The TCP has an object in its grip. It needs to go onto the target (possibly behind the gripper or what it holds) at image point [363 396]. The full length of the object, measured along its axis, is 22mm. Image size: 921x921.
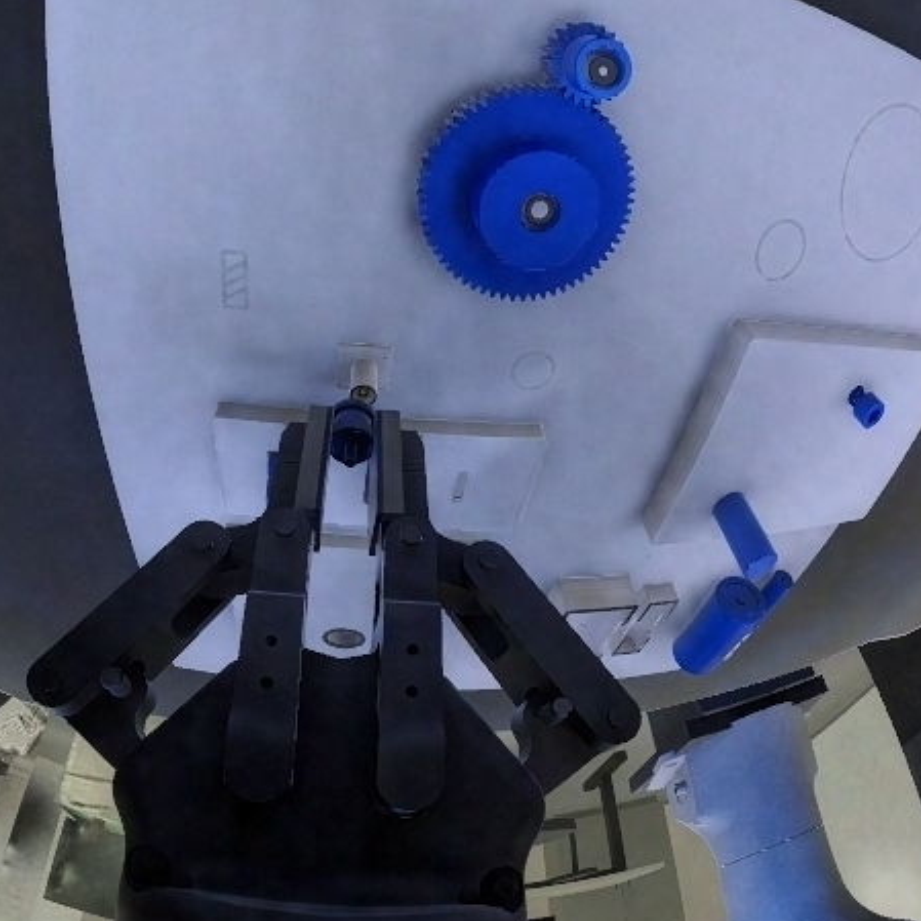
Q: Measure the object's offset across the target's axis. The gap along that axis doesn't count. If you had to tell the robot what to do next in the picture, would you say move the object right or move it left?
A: I'd say move it right.

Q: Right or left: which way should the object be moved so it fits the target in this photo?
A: right

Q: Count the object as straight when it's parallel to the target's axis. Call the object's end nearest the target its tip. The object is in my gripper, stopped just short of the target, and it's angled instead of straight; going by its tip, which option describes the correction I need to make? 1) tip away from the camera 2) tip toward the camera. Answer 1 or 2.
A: 2

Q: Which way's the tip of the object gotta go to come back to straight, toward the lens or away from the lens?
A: Toward

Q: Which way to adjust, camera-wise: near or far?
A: Near.
